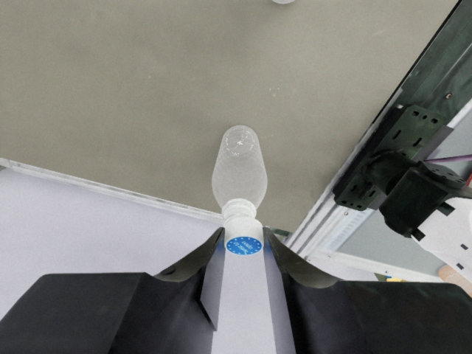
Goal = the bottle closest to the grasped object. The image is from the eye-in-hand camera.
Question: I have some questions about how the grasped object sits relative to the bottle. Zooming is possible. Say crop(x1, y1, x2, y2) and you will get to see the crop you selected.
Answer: crop(190, 170, 290, 270)
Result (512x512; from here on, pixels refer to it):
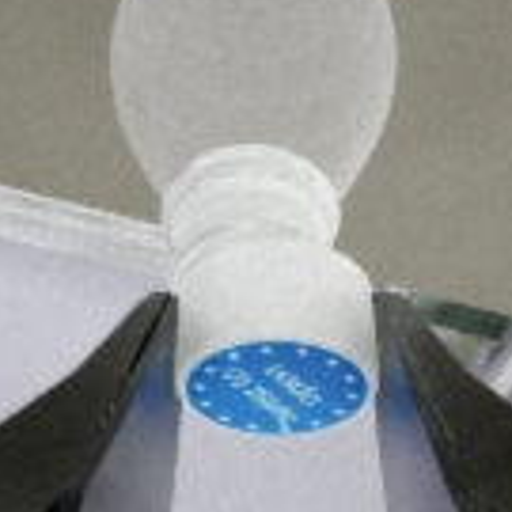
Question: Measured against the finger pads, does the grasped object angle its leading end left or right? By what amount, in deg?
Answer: 0°
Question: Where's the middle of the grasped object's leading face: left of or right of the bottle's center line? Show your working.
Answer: Leading end at [275, 298], bottle at [248, 300]
Gap along the axis ≈ 4.7 mm
Pushed straight on, it lands at [275, 276]
Its miss has a component of 26.4 px right
Scale that way ≈ 6.17 px/mm
Offset = 26.4 / 6.17 = 4.3 mm
Answer: right
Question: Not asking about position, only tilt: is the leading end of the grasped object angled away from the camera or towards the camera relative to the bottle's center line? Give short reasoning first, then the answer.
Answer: If it were straight, the grasped object would be seen about 47° from end-on
It's seen about 56° from end-on
Its tail end leans 56 - 47 = 9° away from the camera, so its leading end points towards the camera
Answer: towards
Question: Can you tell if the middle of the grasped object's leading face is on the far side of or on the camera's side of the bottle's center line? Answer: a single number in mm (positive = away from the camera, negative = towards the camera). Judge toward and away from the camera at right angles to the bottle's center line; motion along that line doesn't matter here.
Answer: -5.5
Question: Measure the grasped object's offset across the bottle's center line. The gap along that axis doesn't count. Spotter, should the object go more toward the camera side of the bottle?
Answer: No
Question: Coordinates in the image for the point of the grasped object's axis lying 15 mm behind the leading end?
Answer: [276, 388]
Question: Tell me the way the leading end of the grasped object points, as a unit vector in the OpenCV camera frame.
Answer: [0.02, -0.65, 0.76]
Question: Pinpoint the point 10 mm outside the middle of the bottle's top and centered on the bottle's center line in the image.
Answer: [247, 349]
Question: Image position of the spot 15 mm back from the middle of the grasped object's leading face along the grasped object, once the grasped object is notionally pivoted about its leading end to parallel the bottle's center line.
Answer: [276, 378]
